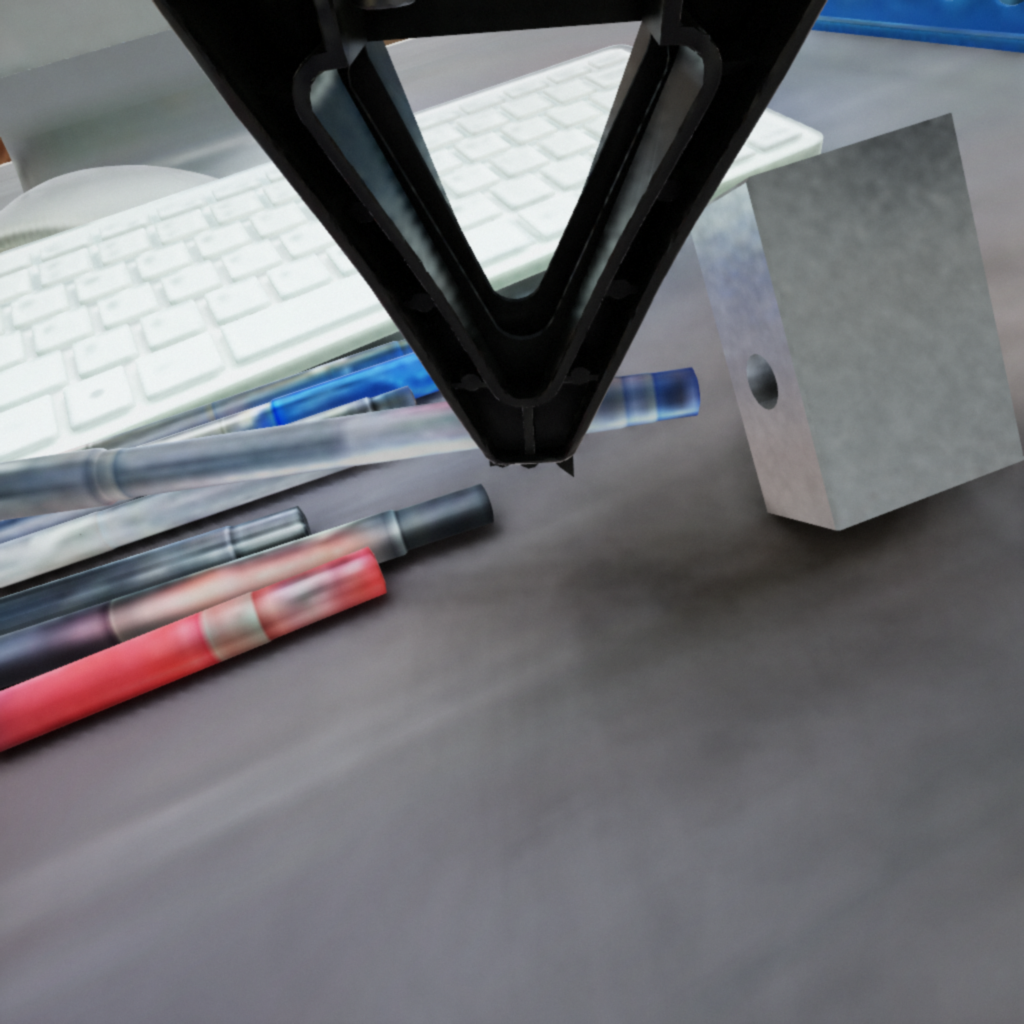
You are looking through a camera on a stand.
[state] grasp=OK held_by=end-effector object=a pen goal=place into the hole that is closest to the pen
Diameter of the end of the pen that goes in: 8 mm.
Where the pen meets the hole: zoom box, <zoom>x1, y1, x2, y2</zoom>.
<zoom>590, 240, 820, 470</zoom>
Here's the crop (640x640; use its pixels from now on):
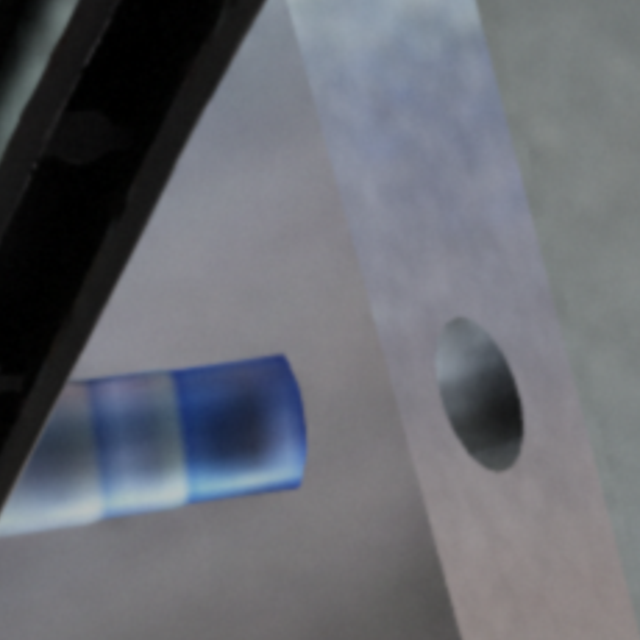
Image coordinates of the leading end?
[299, 420]
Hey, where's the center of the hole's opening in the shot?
[478, 395]
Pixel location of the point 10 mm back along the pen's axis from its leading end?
[121, 446]
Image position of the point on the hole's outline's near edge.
[515, 382]
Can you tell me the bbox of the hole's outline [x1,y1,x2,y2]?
[435, 316, 523, 472]
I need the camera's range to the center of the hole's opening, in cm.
13.4 cm
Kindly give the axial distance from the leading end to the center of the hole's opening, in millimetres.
11
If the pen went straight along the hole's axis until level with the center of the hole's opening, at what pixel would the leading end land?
[480, 356]
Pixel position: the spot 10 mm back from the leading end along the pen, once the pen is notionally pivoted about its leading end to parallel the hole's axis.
[136, 477]
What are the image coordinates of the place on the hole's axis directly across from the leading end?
[299, 458]
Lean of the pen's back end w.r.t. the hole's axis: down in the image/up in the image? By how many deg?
11° up
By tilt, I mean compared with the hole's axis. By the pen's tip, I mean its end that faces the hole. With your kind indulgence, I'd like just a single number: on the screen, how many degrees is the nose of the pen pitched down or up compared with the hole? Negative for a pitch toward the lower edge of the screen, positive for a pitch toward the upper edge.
-11°
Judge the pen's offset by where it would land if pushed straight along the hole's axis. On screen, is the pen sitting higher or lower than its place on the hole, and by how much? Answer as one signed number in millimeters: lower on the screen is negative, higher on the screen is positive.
+2 mm
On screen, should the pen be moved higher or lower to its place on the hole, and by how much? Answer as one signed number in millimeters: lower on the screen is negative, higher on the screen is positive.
-2 mm
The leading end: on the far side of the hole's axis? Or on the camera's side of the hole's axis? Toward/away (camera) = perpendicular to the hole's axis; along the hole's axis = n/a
camera's side
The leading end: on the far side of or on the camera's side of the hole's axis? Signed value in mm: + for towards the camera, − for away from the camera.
2
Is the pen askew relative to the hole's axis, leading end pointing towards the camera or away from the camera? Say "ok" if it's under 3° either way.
towards
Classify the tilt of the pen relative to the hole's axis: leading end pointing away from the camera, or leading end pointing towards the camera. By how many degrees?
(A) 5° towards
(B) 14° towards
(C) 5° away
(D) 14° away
B
